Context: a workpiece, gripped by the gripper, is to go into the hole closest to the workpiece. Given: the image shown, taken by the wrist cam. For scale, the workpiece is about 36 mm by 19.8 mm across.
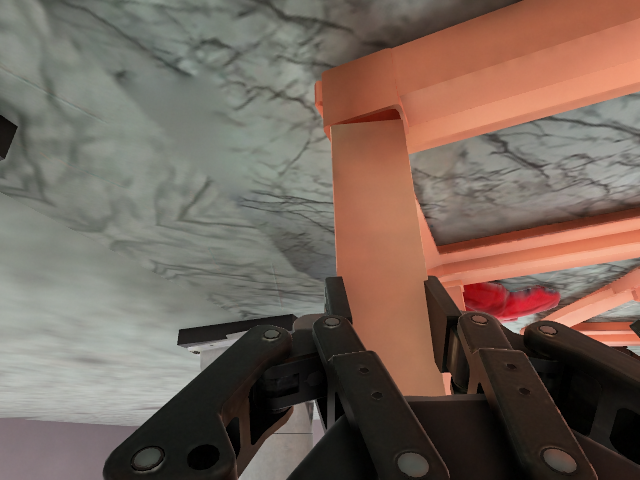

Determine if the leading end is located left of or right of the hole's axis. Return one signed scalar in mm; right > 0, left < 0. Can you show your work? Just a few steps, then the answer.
Leading end at (366, 136), hole at (366, 130)
Gap along the axis ≈ 4.0 mm
Pushed straight in, it lands at (365, 130)
Its miss has a component of 0.7 px left
Scale that way ≈ 1.96 px/mm
Offset = 0.7 / 1.96 = 0.4 mm
Answer: -0.4
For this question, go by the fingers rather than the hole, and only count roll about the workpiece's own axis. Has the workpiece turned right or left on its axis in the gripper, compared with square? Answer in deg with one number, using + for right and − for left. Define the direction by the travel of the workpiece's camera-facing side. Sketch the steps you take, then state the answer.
Across its leading end, its midline runs from (331, 139) to (402, 133)
Square in the fingers, that would run from (331, 135) to (401, 136)
So it's rolled about 7° left
Answer: -7
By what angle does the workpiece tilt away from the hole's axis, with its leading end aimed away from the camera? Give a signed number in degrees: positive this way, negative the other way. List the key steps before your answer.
If it were straight, the workpiece would be seen about 49° from end-on
It's seen about 48° from end-on
Its tail end leans 49 - 48 = 1° closer to the camera, so its leading end points farther from the camera
Answer: 1
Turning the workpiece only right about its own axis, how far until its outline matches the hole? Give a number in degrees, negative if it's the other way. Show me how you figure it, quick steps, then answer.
Across its leading end, its midline runs from (331, 139) to (402, 133)
Matched to the hole, that would run from (333, 145) to (401, 125)
So it's rolled about 18° right
Answer: -18
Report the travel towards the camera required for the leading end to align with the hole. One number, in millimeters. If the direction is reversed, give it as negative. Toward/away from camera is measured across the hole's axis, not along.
-0.6
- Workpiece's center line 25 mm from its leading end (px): (370, 175)
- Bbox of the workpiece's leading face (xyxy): [329, 118, 403, 151]
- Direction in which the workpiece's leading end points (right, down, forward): [-0.02, -0.88, 0.47]
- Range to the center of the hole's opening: 22.3 cm
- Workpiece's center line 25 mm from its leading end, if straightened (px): (370, 176)
